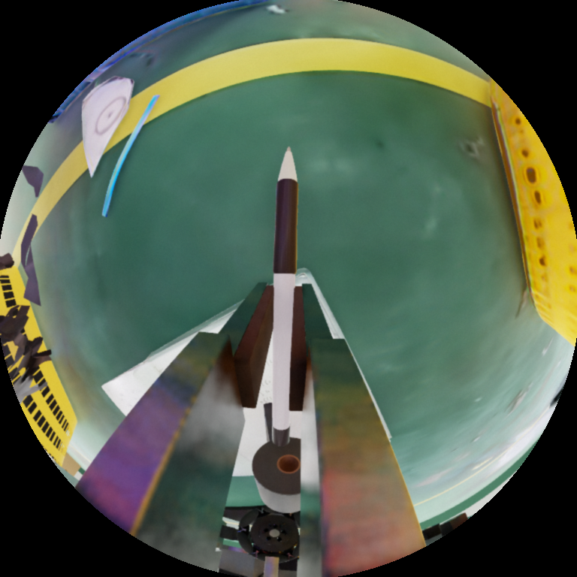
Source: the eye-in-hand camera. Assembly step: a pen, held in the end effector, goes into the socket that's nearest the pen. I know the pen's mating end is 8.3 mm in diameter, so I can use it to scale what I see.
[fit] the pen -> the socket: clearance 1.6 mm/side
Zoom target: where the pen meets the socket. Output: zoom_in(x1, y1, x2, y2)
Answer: zoom_in(240, 390, 360, 510)
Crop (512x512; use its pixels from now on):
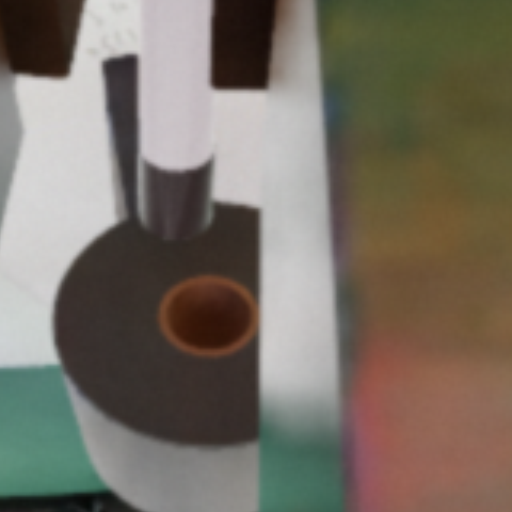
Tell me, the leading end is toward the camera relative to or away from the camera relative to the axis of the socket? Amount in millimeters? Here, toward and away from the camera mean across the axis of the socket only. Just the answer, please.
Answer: Toward, 0.4 mm
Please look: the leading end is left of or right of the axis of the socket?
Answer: Left
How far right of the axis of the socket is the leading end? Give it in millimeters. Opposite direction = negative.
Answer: -4.3
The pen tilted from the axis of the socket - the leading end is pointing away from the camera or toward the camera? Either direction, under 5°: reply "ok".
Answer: Toward
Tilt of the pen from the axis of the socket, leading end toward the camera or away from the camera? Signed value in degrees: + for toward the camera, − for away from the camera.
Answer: 13
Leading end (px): x=175, y=221
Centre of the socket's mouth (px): x=209, y=315
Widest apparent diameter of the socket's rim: 85 px
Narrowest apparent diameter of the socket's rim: 67 px
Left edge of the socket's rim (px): x=166, y=314
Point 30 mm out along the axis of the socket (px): x=214, y=210
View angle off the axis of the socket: 26°
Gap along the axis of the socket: 27.9 mm
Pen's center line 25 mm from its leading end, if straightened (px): x=174, y=91
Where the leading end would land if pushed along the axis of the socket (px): x=177, y=317
